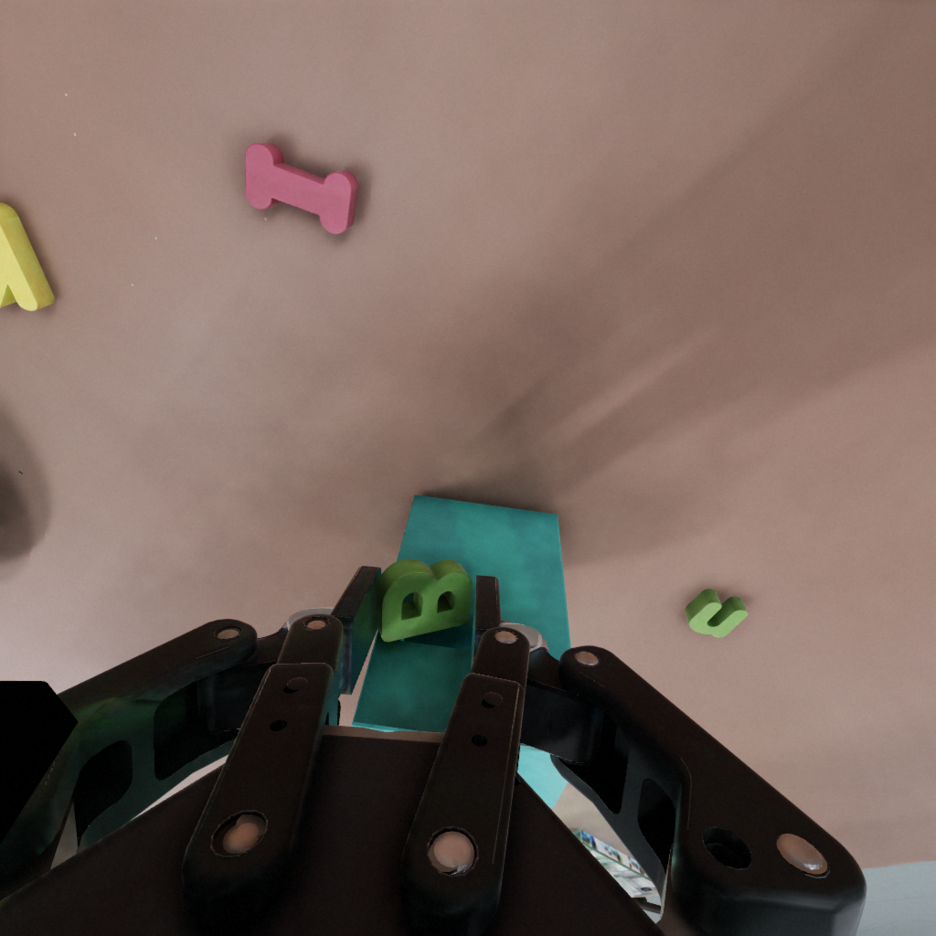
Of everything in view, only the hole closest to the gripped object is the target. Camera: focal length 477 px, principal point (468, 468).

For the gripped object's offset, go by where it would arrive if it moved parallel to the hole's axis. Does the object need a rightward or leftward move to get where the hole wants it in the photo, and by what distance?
Rightward, 9.4 mm
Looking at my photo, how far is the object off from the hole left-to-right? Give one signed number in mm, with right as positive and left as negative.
-9.4 mm
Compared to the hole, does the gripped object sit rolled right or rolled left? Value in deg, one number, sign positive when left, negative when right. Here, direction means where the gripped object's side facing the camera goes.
-28.4
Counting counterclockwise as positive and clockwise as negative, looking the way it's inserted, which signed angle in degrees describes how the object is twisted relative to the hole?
28.4°
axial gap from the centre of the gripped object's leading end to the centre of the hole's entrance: 3.7 mm
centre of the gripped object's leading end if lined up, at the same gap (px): (450, 629)
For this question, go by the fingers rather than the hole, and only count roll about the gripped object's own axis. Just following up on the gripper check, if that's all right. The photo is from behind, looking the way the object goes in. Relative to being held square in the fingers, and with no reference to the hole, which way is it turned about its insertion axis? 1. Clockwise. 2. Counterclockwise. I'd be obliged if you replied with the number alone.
2
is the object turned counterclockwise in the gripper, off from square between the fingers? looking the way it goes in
yes
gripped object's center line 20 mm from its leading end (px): (427, 575)
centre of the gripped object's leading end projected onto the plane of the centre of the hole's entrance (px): (421, 632)
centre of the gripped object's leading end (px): (422, 625)
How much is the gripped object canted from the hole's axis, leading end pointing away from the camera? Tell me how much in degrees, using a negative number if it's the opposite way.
-15.0
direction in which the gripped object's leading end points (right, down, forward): [-0.11, 0.92, 0.37]
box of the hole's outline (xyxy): [400, 618, 496, 653]
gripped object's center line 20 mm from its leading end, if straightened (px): (425, 587)
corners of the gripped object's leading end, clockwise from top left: (375, 627), (457, 609), (467, 624), (382, 643)
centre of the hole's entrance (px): (449, 635)
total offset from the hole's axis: 9.4 mm
